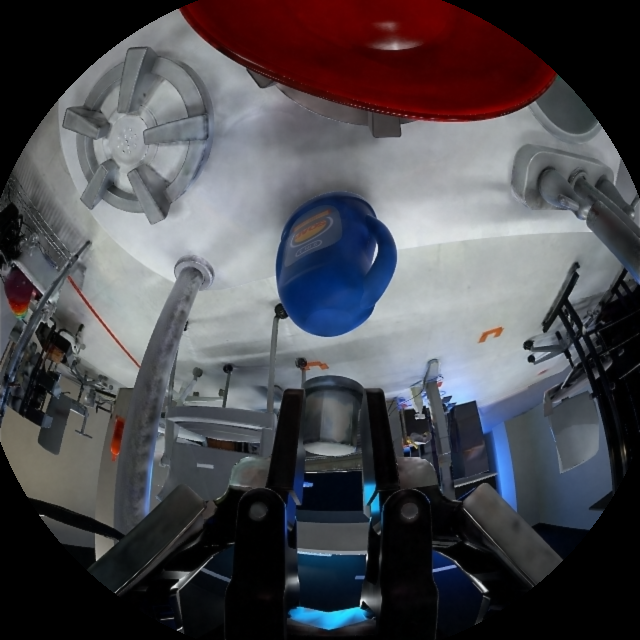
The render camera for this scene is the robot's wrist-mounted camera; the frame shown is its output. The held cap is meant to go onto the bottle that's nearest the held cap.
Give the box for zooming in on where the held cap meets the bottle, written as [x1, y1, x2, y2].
[220, 290, 430, 500]
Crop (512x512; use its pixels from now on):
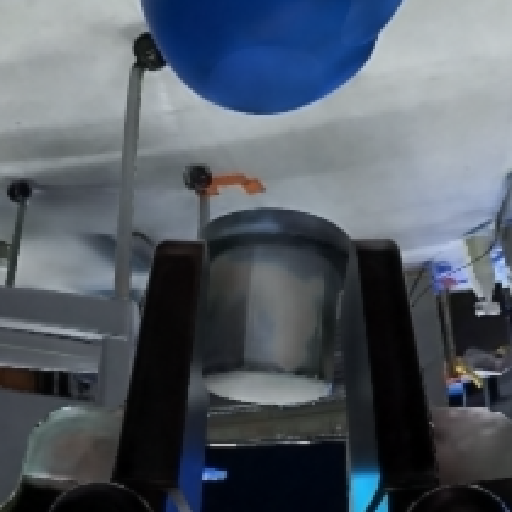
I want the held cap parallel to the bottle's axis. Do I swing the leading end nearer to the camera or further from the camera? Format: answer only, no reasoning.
Nearer
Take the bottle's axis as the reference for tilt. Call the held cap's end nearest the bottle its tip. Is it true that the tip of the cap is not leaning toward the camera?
Yes
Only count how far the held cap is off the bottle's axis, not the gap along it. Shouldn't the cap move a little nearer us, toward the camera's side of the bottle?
No
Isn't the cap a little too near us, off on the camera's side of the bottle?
Yes
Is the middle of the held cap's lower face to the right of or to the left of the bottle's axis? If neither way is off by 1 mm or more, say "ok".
ok
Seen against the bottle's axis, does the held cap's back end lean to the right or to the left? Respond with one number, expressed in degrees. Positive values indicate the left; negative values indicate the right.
+5
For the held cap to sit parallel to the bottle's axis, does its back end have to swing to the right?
Yes
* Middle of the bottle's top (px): (267, 82)
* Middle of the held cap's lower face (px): (274, 250)
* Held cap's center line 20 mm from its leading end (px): (266, 364)
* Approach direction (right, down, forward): [-0.01, -0.79, 0.61]
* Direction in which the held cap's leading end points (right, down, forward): [0.09, -0.68, 0.73]
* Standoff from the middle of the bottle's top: 35.5 mm
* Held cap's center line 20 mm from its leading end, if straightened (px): (278, 370)
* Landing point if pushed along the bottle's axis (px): (268, 77)
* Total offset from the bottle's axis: 1.6 mm
